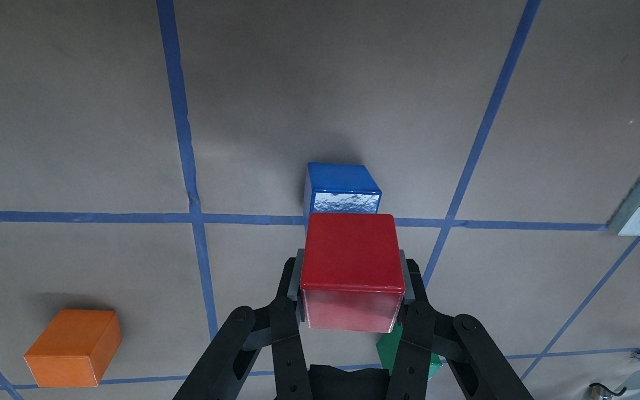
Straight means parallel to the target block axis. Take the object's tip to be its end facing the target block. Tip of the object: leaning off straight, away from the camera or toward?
Toward

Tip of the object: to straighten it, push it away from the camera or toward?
Away

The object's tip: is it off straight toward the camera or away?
Toward, by 10°.

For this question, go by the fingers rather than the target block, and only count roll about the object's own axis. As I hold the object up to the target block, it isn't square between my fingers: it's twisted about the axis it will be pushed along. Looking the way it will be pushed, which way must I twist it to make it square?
Counterclockwise

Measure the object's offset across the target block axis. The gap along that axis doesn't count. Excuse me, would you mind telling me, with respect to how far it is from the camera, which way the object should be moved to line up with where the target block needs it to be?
Farther from the camera

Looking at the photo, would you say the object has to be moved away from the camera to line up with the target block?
Yes

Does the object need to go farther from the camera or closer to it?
Farther from the camera, by 1.9 mm.

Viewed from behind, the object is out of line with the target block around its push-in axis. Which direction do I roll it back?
Clockwise

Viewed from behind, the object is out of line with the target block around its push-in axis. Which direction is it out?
Counterclockwise

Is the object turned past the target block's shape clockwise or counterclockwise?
counterclockwise

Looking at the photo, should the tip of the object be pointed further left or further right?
It should be pointed further left.
